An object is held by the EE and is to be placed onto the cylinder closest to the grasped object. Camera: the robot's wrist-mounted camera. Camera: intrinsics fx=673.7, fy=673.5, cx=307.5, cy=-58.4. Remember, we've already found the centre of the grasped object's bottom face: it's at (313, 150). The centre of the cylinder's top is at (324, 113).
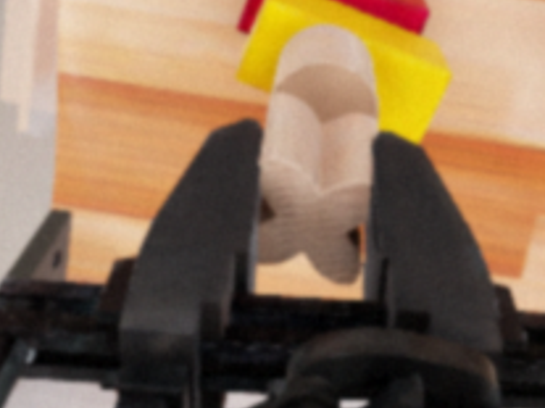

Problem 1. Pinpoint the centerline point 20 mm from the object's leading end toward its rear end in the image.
(311, 208)

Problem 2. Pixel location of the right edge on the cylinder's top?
(379, 116)

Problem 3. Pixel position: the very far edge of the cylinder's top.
(321, 164)

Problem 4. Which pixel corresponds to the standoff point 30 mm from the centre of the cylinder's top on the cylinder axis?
(322, 177)

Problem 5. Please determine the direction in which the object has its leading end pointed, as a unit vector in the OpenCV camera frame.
[0.03, -0.29, 0.96]

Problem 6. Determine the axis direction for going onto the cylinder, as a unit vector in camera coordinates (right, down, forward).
[0.04, -0.21, 0.98]

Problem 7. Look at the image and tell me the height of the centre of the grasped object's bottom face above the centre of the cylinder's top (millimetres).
19.8 mm

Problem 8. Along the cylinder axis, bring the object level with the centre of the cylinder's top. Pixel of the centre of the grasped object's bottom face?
(315, 112)

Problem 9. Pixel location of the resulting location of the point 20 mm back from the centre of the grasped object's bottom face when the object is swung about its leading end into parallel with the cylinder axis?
(310, 201)

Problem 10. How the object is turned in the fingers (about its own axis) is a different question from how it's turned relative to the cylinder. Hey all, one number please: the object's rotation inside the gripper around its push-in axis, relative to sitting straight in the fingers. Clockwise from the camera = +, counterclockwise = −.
10.2°

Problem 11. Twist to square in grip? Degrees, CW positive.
-10.2°

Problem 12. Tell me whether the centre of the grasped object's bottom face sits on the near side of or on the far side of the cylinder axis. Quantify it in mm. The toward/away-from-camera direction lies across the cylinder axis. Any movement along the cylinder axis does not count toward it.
Near side, 0.4 mm
